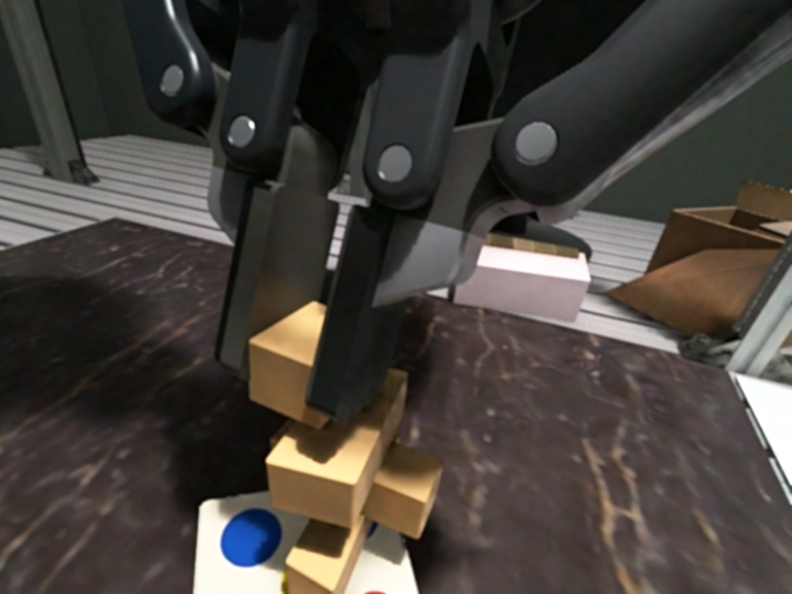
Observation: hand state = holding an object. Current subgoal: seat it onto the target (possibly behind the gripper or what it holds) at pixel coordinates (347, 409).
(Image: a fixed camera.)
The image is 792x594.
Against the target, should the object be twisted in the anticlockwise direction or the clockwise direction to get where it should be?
anticlockwise
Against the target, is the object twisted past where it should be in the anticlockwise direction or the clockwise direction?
clockwise
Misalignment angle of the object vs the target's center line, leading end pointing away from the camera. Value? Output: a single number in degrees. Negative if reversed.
-2
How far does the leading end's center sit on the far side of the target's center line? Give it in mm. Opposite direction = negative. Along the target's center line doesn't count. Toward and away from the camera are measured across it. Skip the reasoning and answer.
1.5
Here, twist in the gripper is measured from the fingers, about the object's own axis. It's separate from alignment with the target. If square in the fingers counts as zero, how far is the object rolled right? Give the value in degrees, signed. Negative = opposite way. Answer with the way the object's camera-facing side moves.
3
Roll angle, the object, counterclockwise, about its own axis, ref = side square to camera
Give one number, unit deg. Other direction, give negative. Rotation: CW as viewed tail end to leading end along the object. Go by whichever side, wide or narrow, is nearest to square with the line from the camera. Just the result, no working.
-31
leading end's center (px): (313, 386)
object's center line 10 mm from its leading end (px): (315, 349)
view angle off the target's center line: 45°
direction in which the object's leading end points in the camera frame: [-0.14, 0.88, 0.45]
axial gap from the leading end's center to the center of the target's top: 5.7 mm
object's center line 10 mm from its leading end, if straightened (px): (312, 350)
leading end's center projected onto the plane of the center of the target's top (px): (313, 405)
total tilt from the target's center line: 4°
